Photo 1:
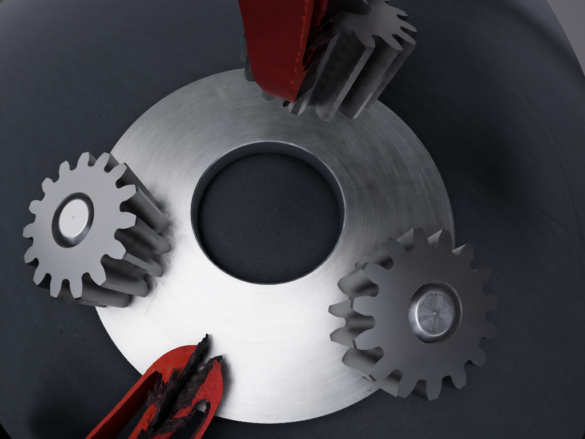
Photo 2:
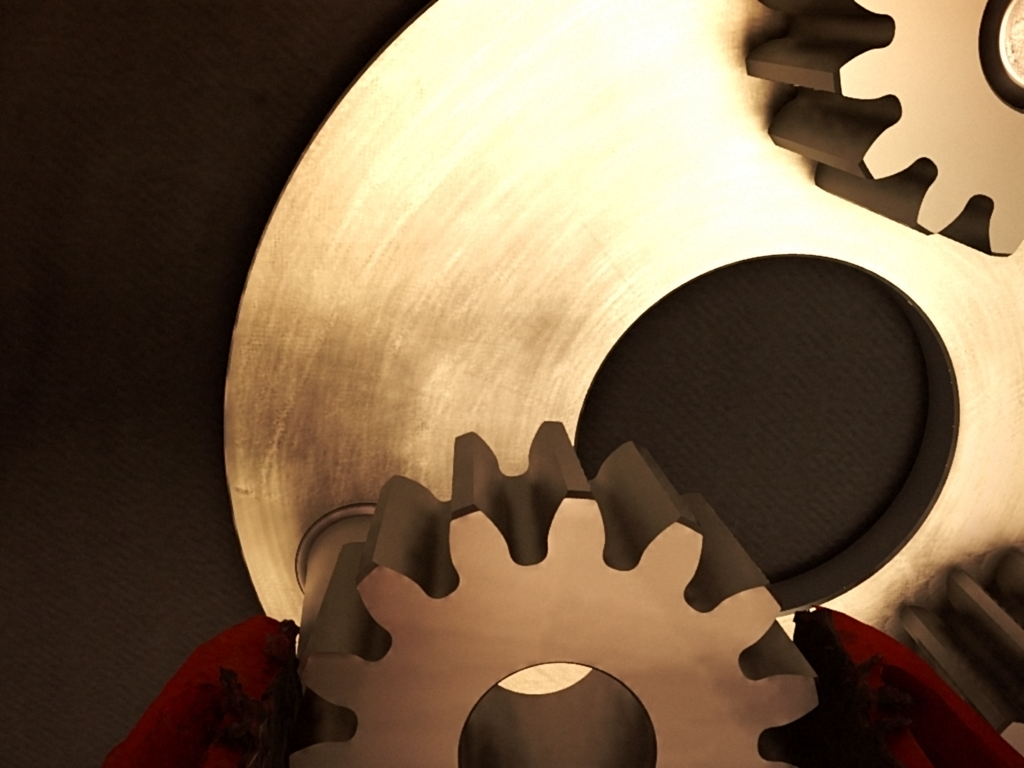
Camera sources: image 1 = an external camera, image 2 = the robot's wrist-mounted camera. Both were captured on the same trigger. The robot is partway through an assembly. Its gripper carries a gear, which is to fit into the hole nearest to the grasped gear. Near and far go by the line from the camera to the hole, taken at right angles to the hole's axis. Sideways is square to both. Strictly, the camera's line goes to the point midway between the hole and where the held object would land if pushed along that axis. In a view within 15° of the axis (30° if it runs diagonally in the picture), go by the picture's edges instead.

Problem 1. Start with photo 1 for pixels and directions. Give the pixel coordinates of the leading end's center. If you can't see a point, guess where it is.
(311, 68)
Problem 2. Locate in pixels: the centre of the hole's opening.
(268, 204)
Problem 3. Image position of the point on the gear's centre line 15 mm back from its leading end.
(327, 29)
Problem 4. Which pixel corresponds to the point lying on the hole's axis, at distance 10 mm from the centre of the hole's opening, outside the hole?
(267, 191)
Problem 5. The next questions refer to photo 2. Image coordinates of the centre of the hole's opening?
(769, 448)
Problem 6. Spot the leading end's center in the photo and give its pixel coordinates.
(536, 623)
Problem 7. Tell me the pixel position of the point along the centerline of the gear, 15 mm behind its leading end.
(547, 692)
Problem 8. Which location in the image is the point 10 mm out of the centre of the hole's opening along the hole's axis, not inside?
(797, 481)
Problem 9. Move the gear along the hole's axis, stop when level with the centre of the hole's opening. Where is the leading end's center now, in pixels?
(505, 498)
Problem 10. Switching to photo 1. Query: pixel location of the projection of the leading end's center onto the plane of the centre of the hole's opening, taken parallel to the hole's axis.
(302, 126)
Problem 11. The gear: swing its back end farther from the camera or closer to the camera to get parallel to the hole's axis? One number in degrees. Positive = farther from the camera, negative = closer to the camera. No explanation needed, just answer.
0
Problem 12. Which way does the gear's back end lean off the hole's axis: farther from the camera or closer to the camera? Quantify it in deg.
0°
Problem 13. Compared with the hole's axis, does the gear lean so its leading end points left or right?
Left
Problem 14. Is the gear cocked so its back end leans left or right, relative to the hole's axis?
Right
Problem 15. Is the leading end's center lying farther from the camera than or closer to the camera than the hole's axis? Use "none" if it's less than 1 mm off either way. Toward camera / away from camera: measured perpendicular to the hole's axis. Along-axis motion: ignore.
Farther
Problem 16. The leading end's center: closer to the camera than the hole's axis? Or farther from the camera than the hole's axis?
Farther
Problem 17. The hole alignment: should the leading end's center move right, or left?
Left
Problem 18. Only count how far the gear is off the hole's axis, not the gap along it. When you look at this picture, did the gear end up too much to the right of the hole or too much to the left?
right
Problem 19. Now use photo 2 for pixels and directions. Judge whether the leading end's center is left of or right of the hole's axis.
Left
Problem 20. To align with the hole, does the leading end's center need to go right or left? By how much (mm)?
33 mm right
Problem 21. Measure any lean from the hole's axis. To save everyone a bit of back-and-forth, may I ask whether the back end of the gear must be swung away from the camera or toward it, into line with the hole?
Away
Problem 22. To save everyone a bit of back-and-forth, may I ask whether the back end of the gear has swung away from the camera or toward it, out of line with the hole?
Toward
